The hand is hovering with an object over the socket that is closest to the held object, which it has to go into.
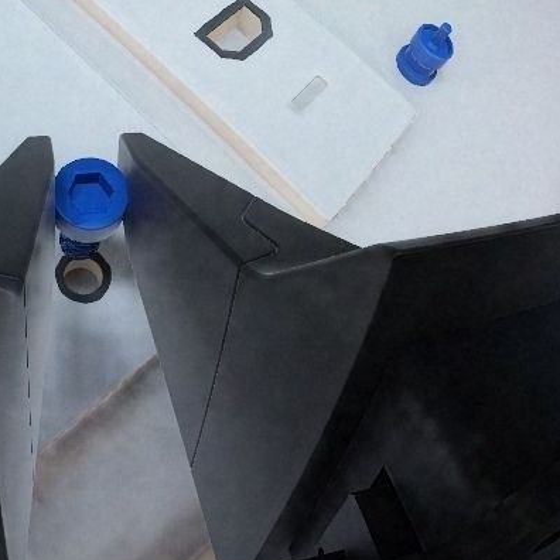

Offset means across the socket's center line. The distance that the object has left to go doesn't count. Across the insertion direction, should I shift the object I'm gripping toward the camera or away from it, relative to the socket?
I should shift it toward the camera.
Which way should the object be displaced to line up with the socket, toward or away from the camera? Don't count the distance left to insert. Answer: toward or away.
toward
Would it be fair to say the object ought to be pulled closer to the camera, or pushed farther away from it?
pulled
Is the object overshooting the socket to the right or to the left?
left
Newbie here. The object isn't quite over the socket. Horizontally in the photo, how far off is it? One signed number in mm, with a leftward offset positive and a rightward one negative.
+2.7 mm
